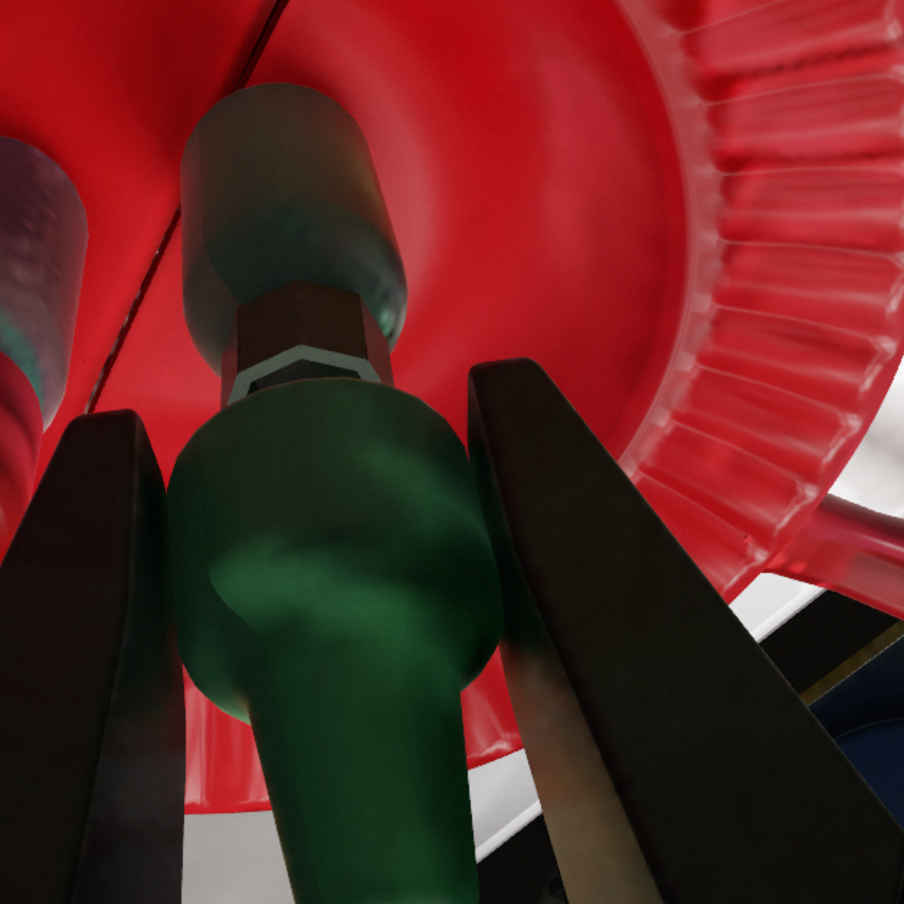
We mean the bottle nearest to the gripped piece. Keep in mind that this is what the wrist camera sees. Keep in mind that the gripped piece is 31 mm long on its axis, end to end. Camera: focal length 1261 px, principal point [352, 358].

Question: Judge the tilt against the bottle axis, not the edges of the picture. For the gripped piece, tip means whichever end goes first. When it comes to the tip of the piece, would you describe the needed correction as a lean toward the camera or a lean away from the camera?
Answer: Away

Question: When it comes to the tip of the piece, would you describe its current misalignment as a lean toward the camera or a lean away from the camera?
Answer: Toward

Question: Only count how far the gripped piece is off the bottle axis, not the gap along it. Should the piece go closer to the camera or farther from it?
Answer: Farther
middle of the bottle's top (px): [308, 418]
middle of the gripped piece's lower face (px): [318, 480]
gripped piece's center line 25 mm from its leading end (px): [352, 827]
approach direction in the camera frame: [-0.07, -0.56, 0.82]
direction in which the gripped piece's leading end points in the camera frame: [-0.09, -0.65, 0.75]
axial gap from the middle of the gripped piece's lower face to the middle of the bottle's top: 24.9 mm
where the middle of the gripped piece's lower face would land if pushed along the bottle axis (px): [304, 288]
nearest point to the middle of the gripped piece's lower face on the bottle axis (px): [322, 623]
